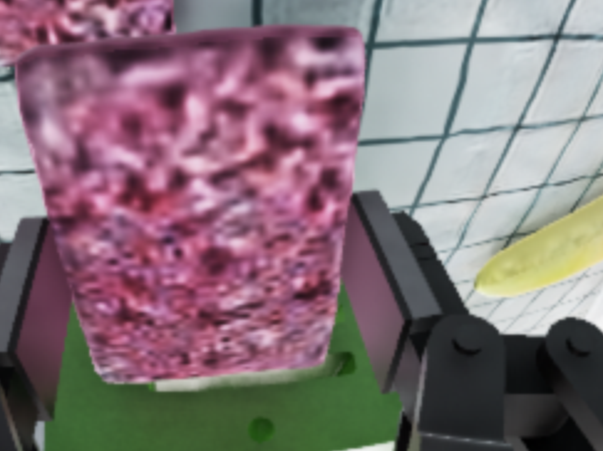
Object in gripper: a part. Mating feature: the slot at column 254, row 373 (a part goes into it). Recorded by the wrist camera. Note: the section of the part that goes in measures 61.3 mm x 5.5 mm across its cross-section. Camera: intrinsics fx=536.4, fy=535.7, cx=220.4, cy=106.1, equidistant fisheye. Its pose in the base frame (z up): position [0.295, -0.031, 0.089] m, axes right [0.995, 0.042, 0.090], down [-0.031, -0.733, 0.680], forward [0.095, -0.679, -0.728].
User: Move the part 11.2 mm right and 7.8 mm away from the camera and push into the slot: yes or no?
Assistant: No. Tilt the part's back end 7 degrees right and 14 degrees toward the camera, pivoting on its leading end. Then make that move, and push it straight in.

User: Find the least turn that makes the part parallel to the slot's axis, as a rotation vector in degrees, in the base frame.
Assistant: [15, 0, -3]

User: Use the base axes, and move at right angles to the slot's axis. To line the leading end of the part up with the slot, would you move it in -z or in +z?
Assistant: -z

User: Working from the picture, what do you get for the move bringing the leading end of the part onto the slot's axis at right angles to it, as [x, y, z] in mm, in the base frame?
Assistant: [12.9, 0.0, -4.2]
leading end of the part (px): (213, 372)
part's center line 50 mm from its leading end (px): (203, 237)
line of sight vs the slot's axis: 19 degrees
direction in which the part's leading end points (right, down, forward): [0.03, 0.89, 0.46]
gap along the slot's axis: 16.5 mm
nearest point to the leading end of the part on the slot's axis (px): (259, 355)
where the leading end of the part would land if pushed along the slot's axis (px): (212, 390)
